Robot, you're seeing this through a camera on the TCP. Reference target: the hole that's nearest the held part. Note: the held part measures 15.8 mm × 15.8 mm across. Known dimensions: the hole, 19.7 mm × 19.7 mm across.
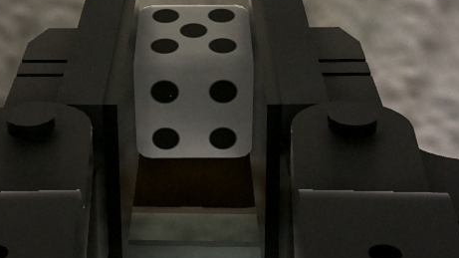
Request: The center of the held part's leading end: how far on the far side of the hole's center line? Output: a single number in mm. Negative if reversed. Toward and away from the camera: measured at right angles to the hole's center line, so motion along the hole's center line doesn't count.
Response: -4.3
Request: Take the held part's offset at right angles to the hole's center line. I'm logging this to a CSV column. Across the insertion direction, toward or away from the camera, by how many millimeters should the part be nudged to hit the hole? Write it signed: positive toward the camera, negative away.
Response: -4.3
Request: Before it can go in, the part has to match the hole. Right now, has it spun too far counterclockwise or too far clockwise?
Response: counterclockwise
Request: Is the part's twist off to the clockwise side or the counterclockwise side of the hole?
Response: counterclockwise
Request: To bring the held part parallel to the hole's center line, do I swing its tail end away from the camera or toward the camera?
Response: Away
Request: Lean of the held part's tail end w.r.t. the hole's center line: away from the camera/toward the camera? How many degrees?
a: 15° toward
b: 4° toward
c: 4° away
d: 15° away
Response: a
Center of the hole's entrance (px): [192, 177]
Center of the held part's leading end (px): [194, 127]
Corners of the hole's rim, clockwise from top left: [130, 149], [260, 150], [262, 208], [117, 206]
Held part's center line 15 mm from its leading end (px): [193, 35]
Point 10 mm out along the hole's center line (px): [192, 111]
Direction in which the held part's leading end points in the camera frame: [0.02, 0.85, 0.52]
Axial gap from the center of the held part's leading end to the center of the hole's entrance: 9.3 mm
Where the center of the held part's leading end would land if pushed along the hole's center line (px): [194, 190]
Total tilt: 15°
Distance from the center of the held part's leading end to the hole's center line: 4.3 mm
